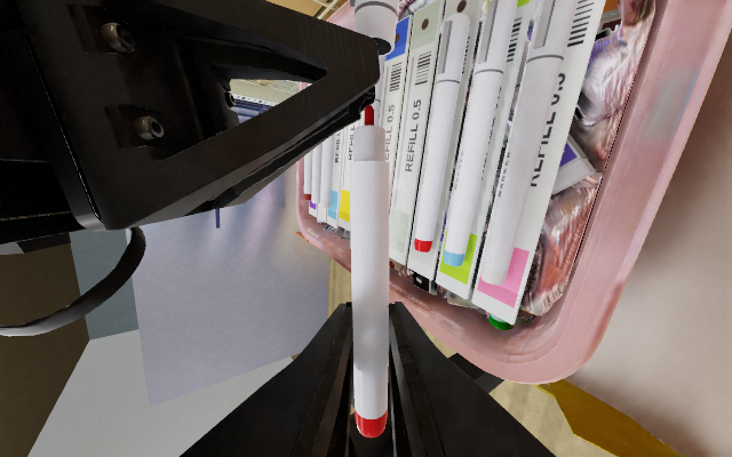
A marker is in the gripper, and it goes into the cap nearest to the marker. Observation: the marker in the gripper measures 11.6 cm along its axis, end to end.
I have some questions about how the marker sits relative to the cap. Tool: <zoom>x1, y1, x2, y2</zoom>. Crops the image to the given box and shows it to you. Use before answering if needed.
<zoom>240, 0, 500, 260</zoom>
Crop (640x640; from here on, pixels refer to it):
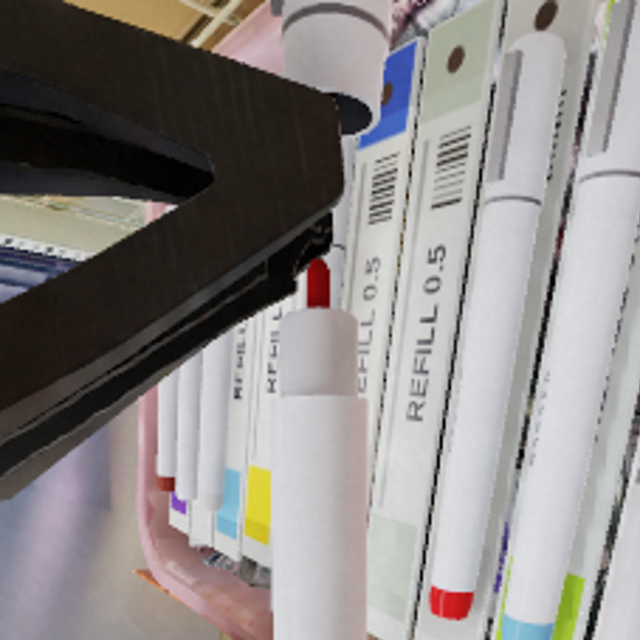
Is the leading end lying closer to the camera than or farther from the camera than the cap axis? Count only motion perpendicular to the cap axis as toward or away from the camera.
Closer
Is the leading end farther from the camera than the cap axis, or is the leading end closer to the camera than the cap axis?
Closer
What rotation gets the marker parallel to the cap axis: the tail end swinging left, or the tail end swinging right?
Left
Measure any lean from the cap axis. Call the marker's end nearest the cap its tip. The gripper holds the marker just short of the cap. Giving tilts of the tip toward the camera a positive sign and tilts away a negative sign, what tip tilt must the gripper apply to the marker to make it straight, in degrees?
+3°
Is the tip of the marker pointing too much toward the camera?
No
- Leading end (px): [318, 258]
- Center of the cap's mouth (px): [329, 115]
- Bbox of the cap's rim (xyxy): [286, 91, 373, 136]
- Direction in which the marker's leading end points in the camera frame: [-0.01, -0.99, -0.15]
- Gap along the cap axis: 19 mm
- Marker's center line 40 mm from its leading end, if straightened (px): [295, 560]
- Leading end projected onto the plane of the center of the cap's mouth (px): [330, 90]
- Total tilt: 6 degrees
